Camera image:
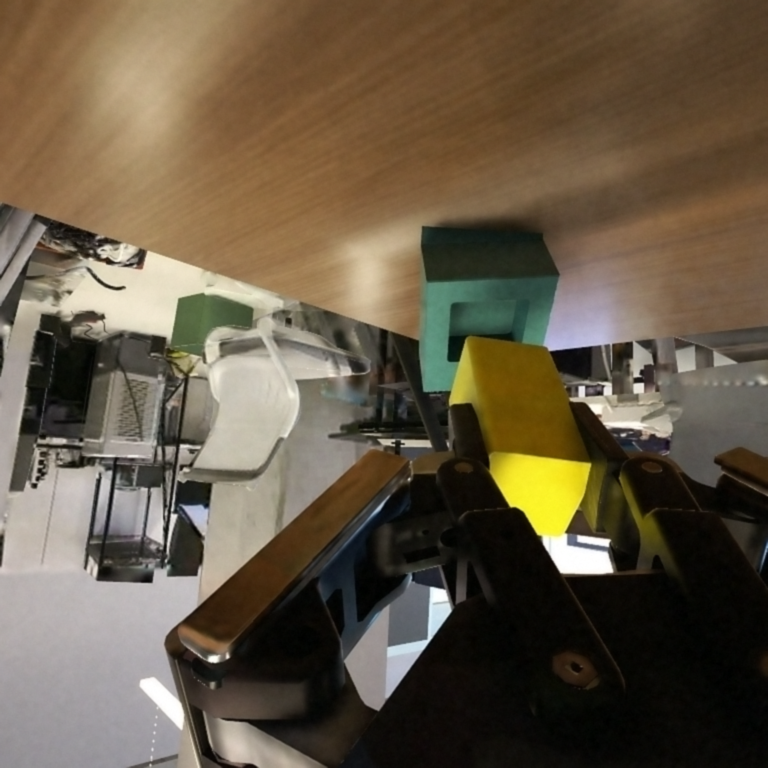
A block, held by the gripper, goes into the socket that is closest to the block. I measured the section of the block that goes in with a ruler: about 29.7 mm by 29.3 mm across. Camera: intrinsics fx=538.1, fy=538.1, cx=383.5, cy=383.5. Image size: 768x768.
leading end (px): (496, 375)
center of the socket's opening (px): (486, 332)
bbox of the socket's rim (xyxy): [446, 298, 530, 362]
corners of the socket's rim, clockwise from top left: (450, 302), (530, 298), (519, 359), (446, 362)
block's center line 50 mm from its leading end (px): (523, 474)
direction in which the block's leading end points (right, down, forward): [0.02, -0.57, 0.82]
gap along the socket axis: 30.2 mm
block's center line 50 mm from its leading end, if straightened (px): (527, 492)

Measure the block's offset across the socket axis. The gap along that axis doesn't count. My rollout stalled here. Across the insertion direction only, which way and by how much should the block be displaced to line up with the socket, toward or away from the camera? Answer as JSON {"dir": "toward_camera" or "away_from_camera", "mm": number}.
{"dir": "away_from_camera", "mm": 4.9}

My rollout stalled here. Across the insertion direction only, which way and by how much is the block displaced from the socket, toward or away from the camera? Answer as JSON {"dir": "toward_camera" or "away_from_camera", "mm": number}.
{"dir": "toward_camera", "mm": 4.9}

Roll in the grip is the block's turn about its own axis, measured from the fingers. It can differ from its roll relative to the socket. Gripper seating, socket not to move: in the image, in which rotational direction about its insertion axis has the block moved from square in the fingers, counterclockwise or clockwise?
Clockwise

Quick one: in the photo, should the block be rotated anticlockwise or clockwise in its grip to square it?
It should be rotated anticlockwise in its grip.

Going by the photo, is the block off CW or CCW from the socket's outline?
It's off 11° CW.

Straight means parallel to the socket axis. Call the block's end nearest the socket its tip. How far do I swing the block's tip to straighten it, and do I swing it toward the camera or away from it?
10°, toward the camera

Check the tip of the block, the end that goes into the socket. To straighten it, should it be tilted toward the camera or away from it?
Toward the camera
